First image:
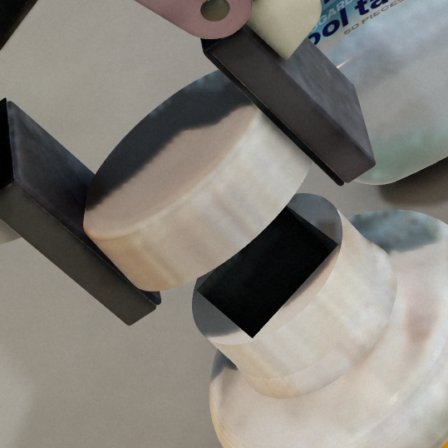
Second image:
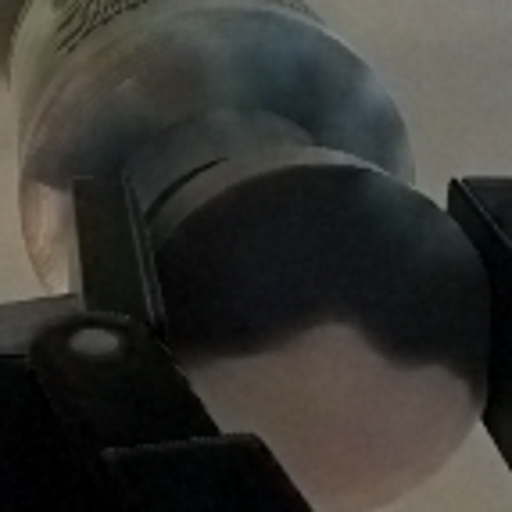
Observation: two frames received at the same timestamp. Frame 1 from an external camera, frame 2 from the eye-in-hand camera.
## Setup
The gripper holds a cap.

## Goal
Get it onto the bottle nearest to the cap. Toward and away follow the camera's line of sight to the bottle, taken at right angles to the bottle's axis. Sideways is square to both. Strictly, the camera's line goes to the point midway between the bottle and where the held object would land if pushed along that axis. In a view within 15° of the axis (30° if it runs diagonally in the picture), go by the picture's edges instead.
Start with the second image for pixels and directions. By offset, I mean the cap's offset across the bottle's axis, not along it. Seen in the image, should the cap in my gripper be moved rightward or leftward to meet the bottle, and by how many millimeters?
Leftward, 2.4 mm

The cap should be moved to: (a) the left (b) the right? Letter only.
a

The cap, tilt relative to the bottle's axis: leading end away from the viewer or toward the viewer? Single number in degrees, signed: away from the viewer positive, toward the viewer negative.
11.0
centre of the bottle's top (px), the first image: [266, 267]
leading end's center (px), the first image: [221, 202]
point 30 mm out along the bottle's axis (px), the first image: [157, 160]
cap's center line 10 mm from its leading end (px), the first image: [183, 159]
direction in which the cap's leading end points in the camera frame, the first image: [0.58, 0.67, 0.46]
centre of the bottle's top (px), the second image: [248, 269]
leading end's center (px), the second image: [291, 314]
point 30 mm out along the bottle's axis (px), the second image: [301, 390]
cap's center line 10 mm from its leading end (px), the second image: [310, 339]
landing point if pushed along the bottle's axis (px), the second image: [265, 259]
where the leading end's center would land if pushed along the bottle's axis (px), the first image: [274, 255]
